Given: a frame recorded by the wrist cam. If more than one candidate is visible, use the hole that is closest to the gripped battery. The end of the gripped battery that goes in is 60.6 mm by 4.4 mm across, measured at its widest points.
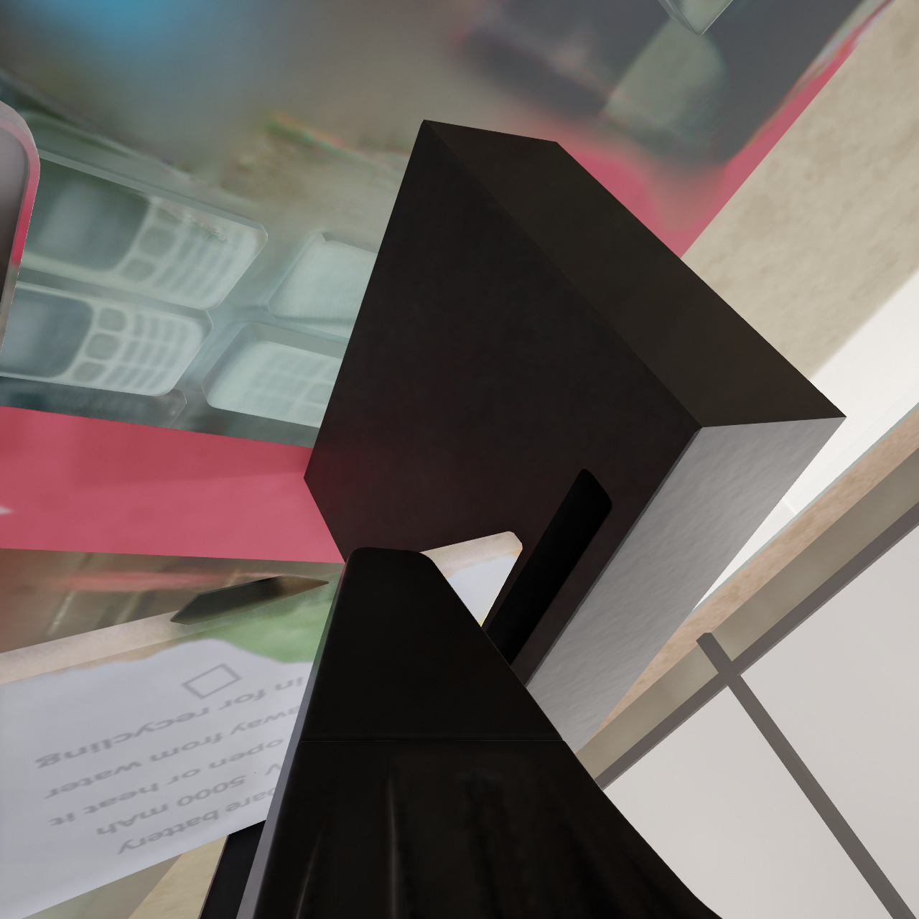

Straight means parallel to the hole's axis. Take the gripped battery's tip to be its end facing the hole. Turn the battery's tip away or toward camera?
toward
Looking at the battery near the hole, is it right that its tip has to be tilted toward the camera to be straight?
Yes
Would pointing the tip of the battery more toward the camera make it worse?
No
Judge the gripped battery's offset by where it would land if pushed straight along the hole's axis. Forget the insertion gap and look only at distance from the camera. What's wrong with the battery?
Too far from the camera.
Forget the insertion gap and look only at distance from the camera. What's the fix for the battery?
Move it toward the camera.
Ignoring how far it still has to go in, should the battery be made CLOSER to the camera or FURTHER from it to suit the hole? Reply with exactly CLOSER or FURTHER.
CLOSER
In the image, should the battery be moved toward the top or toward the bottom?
Top
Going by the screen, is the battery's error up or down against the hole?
The error is down on the screen.
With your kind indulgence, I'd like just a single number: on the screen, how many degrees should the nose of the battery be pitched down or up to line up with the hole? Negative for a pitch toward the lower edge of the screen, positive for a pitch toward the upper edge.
-4.2°
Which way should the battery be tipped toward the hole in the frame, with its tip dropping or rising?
dropping
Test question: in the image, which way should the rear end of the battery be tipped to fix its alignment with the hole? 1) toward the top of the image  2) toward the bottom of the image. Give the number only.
1
